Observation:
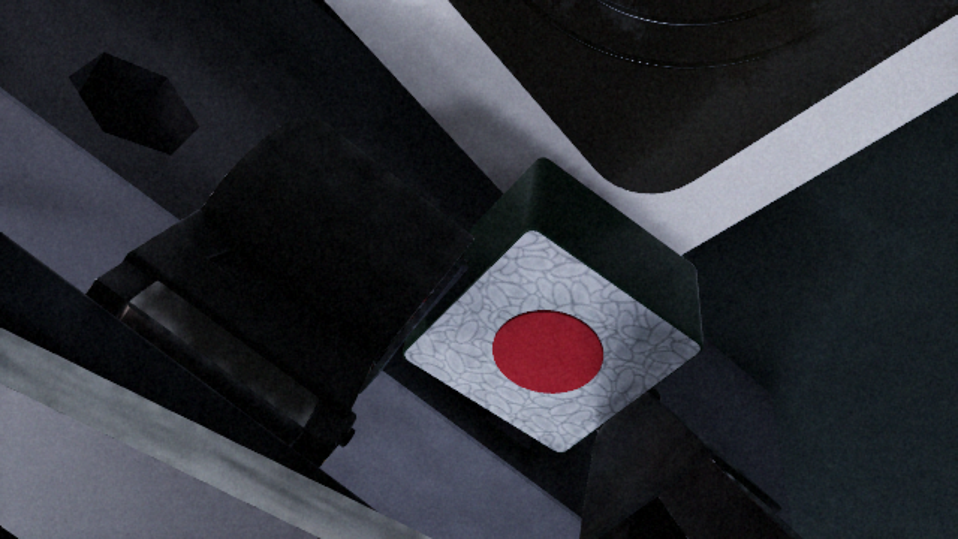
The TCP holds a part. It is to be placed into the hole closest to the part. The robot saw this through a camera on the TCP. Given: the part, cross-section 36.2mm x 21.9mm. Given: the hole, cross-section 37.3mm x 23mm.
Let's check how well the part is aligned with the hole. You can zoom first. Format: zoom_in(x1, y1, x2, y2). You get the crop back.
zoom_in(260, 119, 680, 539)
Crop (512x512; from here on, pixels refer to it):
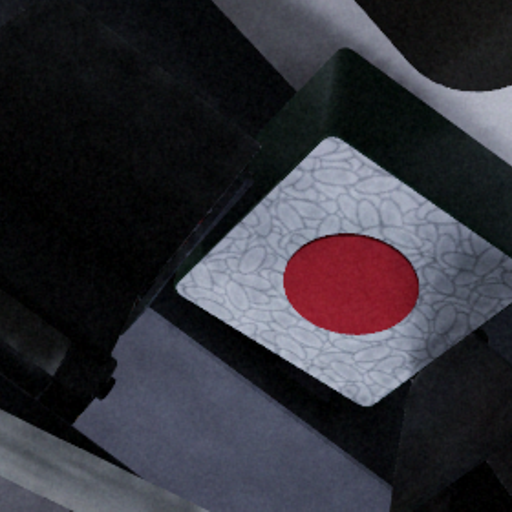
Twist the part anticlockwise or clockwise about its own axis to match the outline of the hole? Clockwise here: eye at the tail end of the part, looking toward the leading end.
clockwise
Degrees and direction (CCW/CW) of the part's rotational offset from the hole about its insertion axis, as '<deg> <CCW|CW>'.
4 CCW
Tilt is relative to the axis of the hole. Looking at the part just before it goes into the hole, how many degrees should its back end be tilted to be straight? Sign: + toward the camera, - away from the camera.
-3°
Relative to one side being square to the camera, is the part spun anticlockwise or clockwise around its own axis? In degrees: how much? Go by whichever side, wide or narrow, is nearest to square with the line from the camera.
26° anticlockwise
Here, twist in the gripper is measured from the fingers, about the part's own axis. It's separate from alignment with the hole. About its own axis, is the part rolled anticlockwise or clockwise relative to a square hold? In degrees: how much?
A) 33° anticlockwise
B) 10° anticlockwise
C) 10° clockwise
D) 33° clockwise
B
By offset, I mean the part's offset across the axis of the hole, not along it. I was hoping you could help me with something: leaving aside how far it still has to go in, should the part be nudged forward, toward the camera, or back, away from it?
back
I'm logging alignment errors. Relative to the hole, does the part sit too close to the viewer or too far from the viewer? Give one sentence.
It sits too close to the viewer.
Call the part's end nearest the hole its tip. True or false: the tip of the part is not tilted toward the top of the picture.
True
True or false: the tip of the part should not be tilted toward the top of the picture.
False
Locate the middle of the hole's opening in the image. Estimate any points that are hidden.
[249, 288]
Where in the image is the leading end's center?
[279, 302]
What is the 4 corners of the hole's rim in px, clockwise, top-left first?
[174, 176], [344, 309], [328, 406], [137, 263]
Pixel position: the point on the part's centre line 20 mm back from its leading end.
[363, 229]
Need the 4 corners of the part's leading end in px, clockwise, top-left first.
[195, 197], [374, 314], [367, 411], [167, 289]
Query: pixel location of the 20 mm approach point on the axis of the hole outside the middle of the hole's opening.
[335, 218]
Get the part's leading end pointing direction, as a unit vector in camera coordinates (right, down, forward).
[-0.59, 0.59, 0.56]
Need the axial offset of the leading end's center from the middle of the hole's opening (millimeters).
4.7
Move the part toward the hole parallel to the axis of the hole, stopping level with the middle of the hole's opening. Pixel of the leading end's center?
[259, 318]
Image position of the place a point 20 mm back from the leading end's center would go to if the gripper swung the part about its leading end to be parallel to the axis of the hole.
[370, 230]
